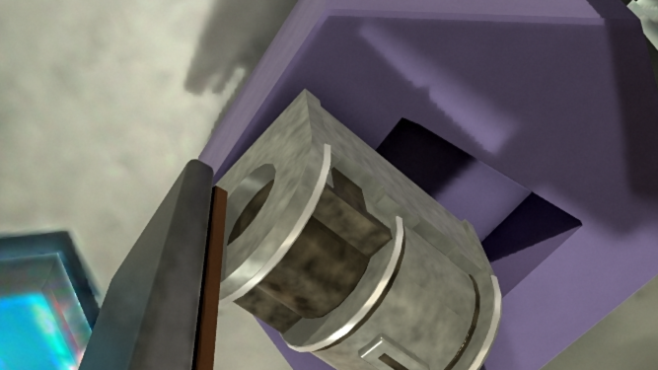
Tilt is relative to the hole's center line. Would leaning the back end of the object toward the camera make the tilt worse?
Yes
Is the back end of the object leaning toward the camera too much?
Yes
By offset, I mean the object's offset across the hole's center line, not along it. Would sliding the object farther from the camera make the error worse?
No
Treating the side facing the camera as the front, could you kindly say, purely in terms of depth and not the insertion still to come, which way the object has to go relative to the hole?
Toward the back
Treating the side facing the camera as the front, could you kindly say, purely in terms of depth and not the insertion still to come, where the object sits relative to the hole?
In front of it
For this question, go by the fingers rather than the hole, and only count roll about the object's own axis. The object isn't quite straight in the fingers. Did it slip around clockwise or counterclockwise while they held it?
It slipped around clockwise, 8 degrees.
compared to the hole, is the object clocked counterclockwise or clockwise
clockwise
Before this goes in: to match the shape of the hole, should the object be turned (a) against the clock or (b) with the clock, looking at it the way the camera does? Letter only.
a
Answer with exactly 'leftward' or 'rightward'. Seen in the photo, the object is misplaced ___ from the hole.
leftward
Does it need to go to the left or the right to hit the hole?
right
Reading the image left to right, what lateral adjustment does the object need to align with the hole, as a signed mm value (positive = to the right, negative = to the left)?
+17.0 mm
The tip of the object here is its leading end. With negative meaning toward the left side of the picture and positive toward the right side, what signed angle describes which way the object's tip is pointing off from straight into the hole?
-4°
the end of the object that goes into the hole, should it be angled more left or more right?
right
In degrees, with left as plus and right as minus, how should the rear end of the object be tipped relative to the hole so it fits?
+4°
